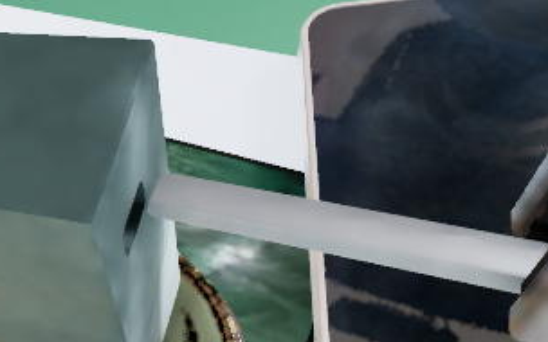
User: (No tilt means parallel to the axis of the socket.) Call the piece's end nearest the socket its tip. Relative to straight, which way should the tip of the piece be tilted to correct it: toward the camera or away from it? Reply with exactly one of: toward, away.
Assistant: away
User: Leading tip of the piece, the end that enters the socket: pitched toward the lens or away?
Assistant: Toward the lens
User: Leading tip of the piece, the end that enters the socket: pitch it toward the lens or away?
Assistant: Away
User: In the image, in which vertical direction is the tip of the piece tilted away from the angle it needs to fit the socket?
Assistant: Up
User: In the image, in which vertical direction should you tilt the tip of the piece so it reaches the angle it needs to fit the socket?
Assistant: Down
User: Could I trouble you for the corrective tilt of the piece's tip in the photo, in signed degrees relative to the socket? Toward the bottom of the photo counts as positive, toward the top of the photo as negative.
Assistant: +3°
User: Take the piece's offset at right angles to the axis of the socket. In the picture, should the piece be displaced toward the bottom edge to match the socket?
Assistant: Yes
